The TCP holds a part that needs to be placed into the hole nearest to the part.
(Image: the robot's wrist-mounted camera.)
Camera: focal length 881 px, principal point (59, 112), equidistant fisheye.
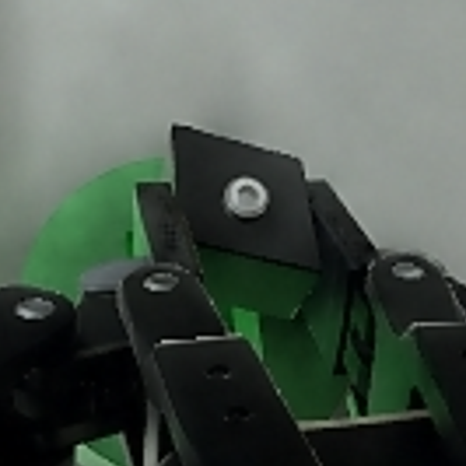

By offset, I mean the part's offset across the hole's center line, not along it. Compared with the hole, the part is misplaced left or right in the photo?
Right

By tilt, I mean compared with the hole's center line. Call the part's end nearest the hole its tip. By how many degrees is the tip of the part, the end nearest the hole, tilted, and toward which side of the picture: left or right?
5° to the right

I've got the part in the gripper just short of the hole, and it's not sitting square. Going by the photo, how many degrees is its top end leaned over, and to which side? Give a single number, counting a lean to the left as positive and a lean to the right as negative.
5°

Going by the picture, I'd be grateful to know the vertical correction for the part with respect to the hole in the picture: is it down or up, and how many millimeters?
Down, 11.2 mm

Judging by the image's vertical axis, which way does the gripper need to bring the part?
Down

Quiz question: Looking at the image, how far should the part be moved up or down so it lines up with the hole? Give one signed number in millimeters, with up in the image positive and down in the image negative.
-11.2 mm
